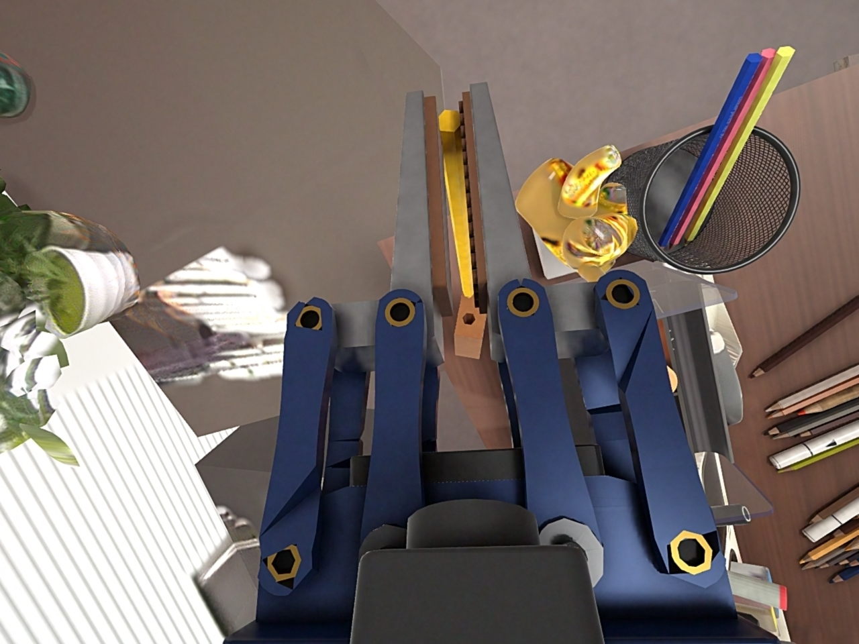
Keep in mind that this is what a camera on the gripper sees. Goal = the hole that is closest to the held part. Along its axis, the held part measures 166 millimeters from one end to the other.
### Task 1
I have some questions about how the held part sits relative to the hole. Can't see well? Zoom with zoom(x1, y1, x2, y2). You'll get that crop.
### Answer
zoom(410, 250, 510, 350)
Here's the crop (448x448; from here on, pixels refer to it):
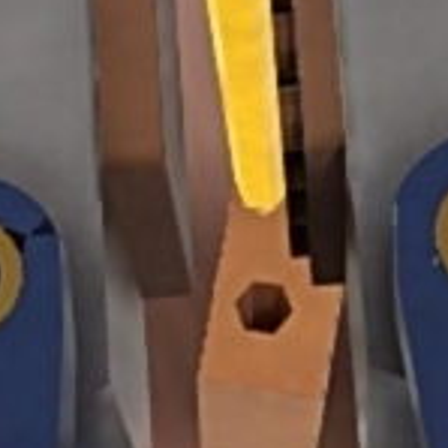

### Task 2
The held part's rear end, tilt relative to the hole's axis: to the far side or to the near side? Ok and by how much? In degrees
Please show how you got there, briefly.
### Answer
If it were straight, the held part would be seen about 23° from end-on
It's seen about 17° from end-on
Its rear end leans 23 - 17 = 6° to the near side, so its leading end points to the far side
Final answer: 6° to the near side

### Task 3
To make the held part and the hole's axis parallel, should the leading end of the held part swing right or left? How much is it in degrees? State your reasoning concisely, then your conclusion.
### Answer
Leading end at [265, 210]
50 mm back along its center line: [252, 88]
If it were straight, that would be at [272, 45]
The difference has a component of 18.7 px left
At about 8.55 px/mm, that's 18.7 / 8.55 = 2.2 mm
Its rear end leans asin(2.2 / 50) = 3° that way, so its leading end points right
Final answer: 3° left

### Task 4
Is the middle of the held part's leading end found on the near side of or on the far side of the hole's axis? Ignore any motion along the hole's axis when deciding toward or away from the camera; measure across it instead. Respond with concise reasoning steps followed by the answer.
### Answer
Leading end at [265, 210], hole at [263, 307]
Gap along the axis ≈ 31.1 mm
Pushed straight in, it lands at [262, 287]
Its miss has a component of 19.7 px to the far side
Scale that way ≈ 6.0 px/mm
Offset = 19.7 / 6.0 = 3.3 mm
Final answer: Far side

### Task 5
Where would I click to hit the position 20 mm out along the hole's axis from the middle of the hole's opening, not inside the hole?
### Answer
[265, 260]

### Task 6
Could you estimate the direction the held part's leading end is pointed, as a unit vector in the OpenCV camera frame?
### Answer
[0.12, 0.23, 0.97]

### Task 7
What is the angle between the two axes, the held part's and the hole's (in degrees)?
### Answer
7
